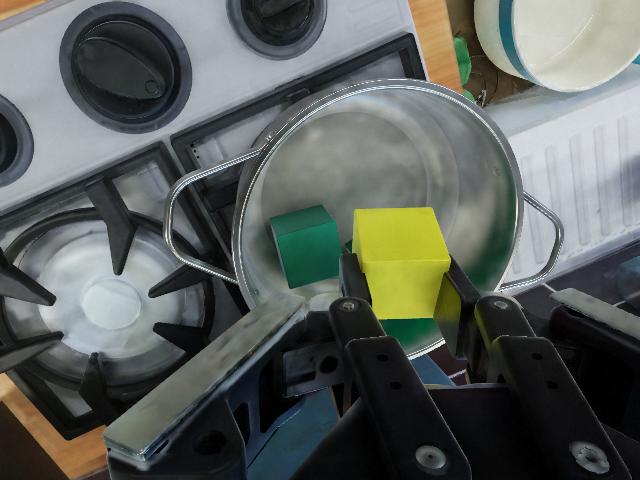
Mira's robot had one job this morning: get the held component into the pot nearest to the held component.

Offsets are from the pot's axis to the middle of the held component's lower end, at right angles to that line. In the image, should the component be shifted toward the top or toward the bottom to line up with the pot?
Toward the bottom
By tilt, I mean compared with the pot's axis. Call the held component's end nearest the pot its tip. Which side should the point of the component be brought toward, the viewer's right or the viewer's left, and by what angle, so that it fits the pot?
The viewer's left, 10°
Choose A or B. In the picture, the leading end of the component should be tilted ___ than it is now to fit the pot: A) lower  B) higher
A
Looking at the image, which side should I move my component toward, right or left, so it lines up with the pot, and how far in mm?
Right, 3.4 mm
